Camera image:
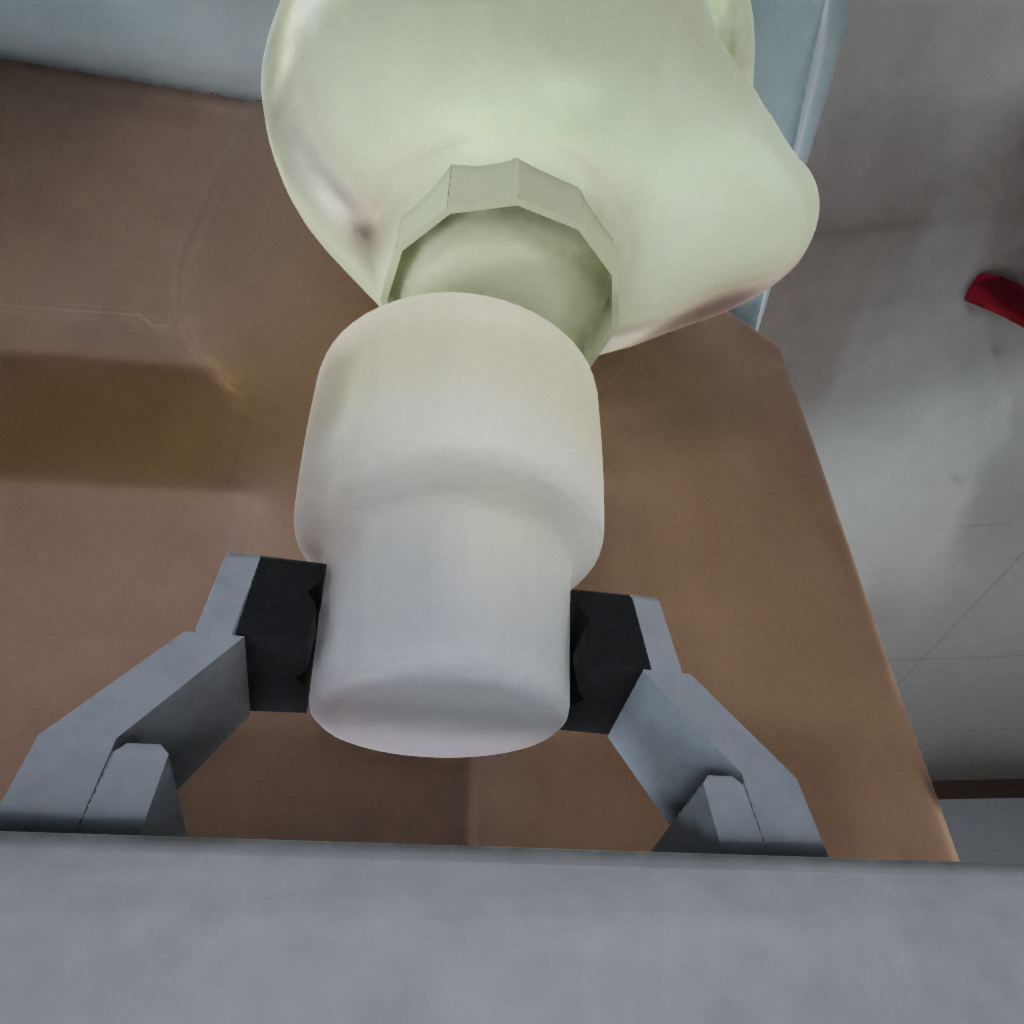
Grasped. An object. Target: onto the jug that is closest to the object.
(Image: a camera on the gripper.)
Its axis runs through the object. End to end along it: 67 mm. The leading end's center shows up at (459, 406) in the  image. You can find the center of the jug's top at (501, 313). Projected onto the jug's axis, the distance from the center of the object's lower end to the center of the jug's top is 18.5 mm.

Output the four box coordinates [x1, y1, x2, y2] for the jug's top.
[381, 197, 620, 399]
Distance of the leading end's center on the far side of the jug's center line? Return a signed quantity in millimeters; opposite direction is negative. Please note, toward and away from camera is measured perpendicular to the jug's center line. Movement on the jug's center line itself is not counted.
10
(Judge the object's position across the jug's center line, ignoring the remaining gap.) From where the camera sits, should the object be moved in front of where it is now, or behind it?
in front
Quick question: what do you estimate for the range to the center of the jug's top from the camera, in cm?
14.8 cm
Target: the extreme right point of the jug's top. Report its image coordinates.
(619, 320)
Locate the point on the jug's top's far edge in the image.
(495, 399)
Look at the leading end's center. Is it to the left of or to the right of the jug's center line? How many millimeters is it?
Left, 8 mm
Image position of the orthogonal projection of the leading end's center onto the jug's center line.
(500, 372)
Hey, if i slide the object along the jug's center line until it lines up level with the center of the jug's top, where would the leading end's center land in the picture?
(463, 347)
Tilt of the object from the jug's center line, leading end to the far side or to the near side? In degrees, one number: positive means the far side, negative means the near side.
1
